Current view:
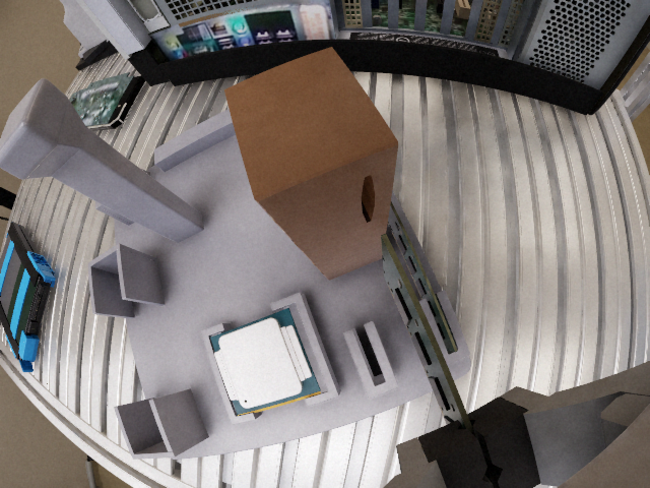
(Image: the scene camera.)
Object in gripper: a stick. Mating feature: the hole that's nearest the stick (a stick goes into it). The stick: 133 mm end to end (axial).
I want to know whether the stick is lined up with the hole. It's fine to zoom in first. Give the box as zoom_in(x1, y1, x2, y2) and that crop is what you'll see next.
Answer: zoom_in(220, 90, 600, 470)
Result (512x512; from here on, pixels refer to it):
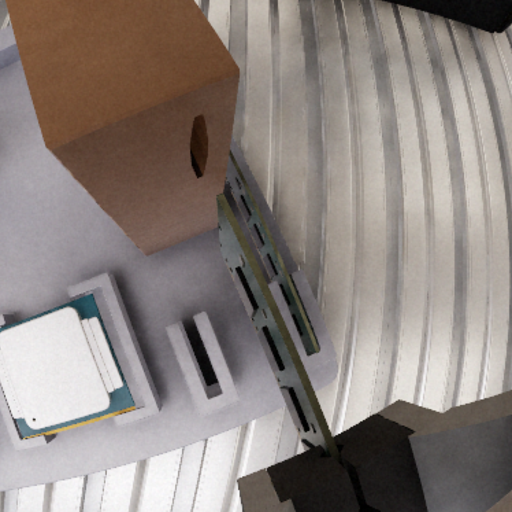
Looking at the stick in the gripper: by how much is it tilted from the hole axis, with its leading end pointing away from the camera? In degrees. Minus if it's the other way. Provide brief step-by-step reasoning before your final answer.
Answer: If it were straight, the stick would be seen about 80° from end-on
It's seen about 70° from end-on
Its back end leans 80 - 70 = 10° toward the camera, so its leading end points away from the camera
Answer: 10
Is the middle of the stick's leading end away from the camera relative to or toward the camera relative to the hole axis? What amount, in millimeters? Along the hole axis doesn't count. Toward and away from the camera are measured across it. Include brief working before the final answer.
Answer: Leading end at [221, 226], hole at [199, 151]
Gap along the axis ≈ 15.9 mm
Pushed straight in, it lands at [190, 160]
Its miss has a component of 3.8 px away from the camera
Scale that way ≈ 1.72 px/mm
Offset = 3.8 / 1.72 = 2.2 mm
Answer: Away, 2.2 mm
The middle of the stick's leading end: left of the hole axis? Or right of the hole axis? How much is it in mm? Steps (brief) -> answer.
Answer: Leading end at [221, 226], hole at [199, 151]
Gap along the axis ≈ 15.9 mm
Pushed straight in, it lands at [190, 160]
Its miss has a component of 11.2 px left
Scale that way ≈ 4.71 px/mm
Offset = 11.2 / 4.71 = 2.4 mm
Answer: Left, 2.4 mm
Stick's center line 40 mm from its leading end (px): [303, 413]
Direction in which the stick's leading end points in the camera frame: [-0.32, -0.83, 0.46]
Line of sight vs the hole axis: 68°
